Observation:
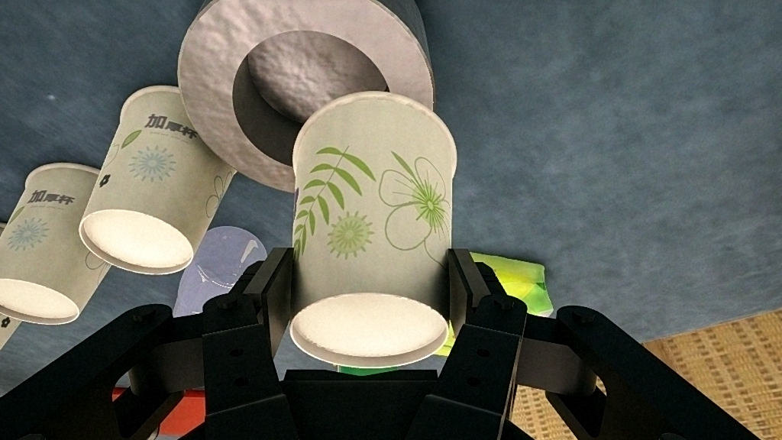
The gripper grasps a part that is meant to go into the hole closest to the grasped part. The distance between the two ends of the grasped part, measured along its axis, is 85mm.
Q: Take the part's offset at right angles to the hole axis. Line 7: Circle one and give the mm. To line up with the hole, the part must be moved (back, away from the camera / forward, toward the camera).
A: Forward, toward the camera, 7.3 mm
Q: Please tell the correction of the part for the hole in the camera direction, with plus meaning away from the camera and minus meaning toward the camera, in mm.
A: -7.3 mm
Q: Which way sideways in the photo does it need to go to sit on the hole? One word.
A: left
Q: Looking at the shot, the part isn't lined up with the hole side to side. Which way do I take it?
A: Left
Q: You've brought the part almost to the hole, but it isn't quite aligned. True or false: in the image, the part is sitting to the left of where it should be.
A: False
